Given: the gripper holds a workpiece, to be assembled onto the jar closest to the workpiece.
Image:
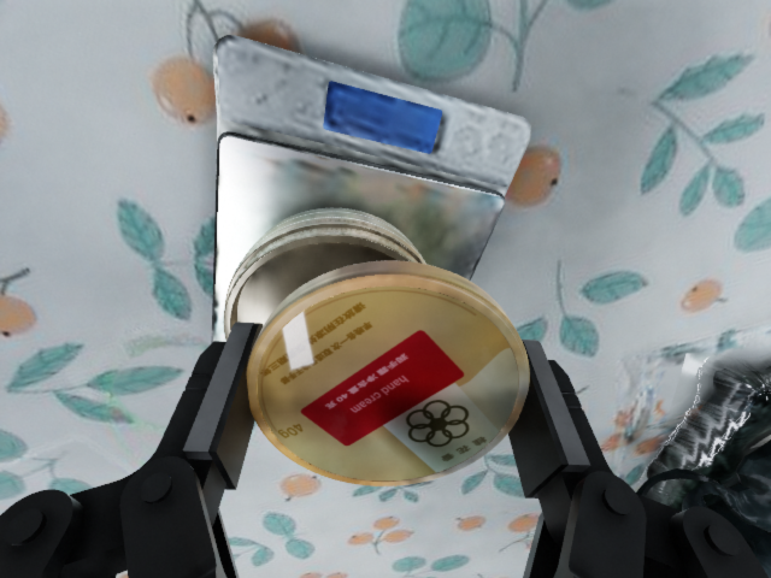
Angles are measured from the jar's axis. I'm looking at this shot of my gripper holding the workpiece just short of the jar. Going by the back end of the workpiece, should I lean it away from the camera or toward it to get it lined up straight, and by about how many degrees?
Away from the camera, 4°

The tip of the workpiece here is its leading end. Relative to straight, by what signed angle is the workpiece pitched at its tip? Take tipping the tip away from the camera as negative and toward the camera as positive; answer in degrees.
-4°

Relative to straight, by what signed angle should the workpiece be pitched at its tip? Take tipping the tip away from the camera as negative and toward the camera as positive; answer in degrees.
+4°

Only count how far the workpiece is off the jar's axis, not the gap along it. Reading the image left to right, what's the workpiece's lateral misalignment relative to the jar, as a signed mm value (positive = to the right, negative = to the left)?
+15 mm

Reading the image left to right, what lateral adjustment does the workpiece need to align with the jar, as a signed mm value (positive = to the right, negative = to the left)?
-15 mm

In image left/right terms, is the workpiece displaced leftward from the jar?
No

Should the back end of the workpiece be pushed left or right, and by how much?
Right, 5°

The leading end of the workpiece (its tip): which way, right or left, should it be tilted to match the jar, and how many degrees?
Left, 5°

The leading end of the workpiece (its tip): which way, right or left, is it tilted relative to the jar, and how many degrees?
Right, 5°
